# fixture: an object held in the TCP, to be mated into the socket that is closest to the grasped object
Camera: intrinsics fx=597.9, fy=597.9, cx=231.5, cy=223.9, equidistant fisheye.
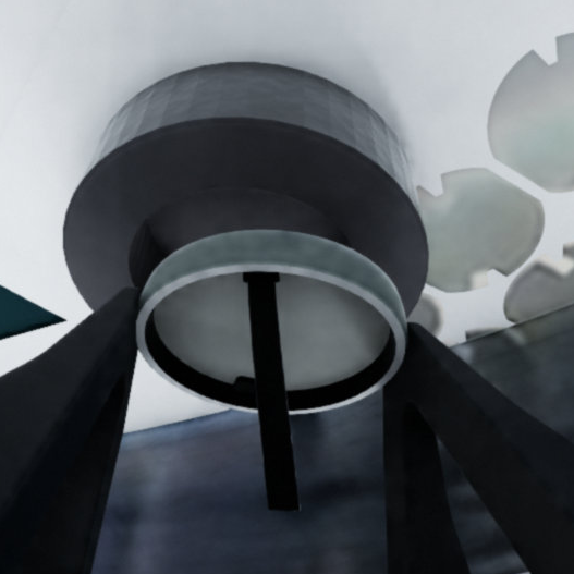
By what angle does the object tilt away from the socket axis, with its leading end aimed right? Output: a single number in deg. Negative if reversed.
1
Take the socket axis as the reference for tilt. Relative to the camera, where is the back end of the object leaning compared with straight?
Away from the camera
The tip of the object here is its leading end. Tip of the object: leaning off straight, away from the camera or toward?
Toward
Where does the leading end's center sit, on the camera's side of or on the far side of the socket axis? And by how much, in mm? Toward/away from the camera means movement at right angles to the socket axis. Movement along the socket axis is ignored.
Camera's side, 10.4 mm
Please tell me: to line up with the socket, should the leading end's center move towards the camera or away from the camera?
Away
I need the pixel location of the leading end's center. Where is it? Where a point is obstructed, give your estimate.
(272, 312)
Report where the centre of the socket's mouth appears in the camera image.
(242, 278)
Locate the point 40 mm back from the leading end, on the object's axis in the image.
(253, 525)
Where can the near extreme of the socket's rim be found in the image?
(247, 187)
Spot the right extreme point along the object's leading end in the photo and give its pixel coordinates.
(395, 322)
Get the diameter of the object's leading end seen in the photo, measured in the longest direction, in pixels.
249 px
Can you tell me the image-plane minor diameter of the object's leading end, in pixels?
152 px
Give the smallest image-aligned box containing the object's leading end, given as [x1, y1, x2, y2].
[149, 223, 398, 375]
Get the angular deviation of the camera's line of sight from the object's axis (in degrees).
54°
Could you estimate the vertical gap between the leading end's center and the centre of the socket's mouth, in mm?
17.3 mm
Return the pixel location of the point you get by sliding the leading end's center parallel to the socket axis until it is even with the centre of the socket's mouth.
(276, 246)
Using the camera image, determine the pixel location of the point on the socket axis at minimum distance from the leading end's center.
(234, 342)
